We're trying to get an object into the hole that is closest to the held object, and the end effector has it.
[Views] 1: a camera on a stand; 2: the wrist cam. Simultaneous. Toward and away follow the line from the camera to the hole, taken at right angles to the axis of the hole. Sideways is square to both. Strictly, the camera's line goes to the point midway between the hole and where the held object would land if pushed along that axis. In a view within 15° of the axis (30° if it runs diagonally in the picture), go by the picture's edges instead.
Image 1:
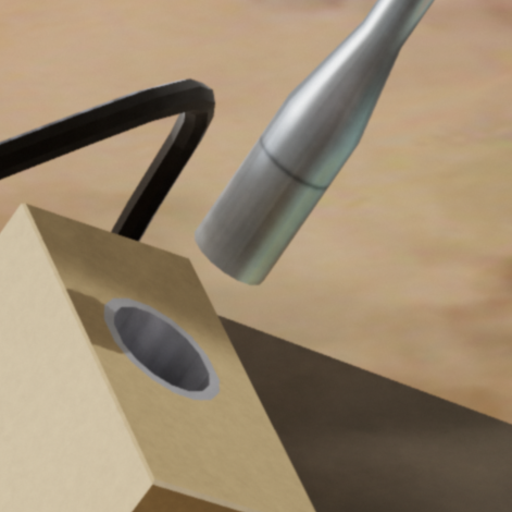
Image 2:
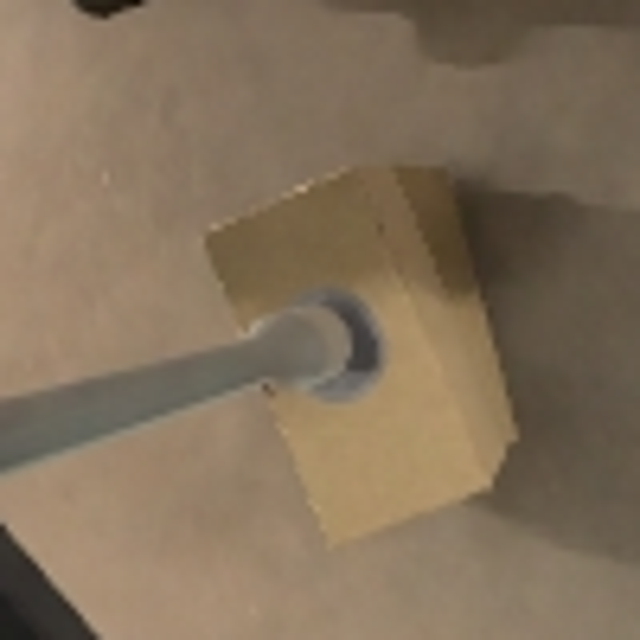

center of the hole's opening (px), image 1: (161, 348)
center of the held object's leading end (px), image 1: (228, 257)
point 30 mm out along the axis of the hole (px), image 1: (258, 217)
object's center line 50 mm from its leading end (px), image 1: (386, 19)
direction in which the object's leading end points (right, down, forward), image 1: [-0.50, 0.79, 0.37]
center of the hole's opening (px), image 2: (332, 345)
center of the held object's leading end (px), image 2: (318, 342)
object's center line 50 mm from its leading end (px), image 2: (252, 354)
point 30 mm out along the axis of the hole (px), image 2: (304, 362)
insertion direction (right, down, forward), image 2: [0.32, 0.02, 0.95]
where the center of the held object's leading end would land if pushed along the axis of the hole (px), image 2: (335, 332)
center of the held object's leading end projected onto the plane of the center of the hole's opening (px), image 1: (165, 342)
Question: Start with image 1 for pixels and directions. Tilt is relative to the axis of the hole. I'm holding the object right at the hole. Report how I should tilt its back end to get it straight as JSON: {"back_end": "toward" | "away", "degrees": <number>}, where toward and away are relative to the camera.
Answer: {"back_end": "toward", "degrees": 3}
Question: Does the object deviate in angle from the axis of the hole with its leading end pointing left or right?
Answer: right
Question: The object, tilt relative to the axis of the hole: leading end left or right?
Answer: right
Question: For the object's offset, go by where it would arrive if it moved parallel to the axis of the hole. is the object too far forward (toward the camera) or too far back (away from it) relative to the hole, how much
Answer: too far back, 2.9 mm
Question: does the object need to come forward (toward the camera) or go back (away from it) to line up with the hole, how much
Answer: forward, 2.9 mm
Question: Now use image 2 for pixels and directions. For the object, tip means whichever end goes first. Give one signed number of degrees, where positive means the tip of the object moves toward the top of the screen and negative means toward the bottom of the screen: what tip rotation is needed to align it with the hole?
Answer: 4
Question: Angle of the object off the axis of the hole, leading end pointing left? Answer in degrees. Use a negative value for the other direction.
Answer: -2
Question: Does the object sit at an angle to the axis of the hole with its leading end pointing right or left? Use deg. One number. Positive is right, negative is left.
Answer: 2
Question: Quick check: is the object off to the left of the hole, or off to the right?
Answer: It's off to the right.
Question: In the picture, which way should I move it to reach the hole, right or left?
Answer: left
